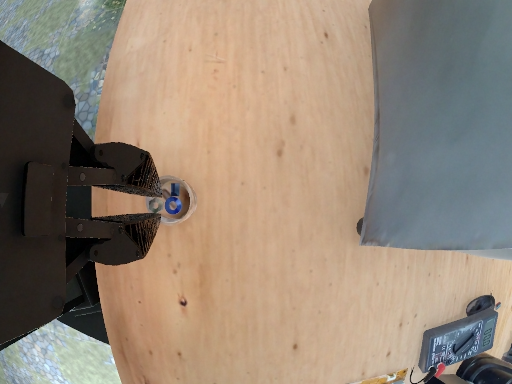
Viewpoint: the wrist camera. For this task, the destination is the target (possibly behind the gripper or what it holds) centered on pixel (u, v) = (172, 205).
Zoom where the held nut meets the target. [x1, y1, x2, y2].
[100, 160, 200, 260]
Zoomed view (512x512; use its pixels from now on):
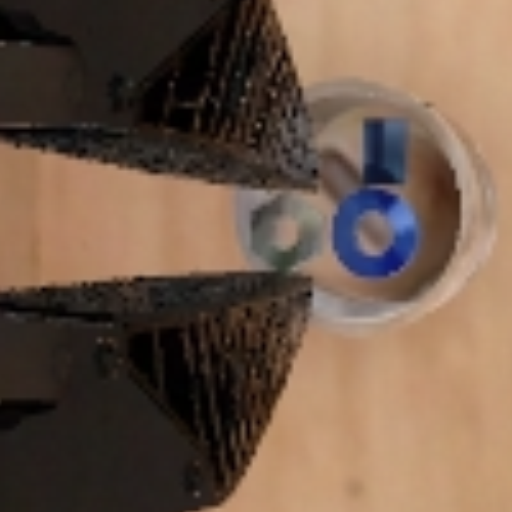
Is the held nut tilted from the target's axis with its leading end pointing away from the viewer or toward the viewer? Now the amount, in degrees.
Hard to tell from this view: probably between 25° toward and 19° away. A closer look or another angle would help.
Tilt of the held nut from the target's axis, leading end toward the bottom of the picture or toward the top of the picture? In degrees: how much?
Unclear from this view: probably between 6° up and 36° down. A closer look or another angle would help.
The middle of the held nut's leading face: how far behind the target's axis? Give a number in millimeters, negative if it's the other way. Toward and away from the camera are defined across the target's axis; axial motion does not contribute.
+8.5
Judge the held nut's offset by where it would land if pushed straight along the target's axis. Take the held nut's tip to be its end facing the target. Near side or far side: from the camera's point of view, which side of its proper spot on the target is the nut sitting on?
Far side
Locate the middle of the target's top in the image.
(372, 233)
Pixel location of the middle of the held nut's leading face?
(293, 232)
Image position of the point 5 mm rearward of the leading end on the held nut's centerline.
(282, 232)
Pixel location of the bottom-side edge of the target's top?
(371, 278)
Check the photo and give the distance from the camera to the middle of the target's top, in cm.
22.5 cm
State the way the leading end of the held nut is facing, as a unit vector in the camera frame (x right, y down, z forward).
[-0.07, 0.06, 1.00]
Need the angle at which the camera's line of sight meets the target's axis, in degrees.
16°
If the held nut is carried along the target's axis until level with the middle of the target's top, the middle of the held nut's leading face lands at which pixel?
(327, 233)
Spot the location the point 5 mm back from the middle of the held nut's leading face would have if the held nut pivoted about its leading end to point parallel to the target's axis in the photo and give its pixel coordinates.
(282, 232)
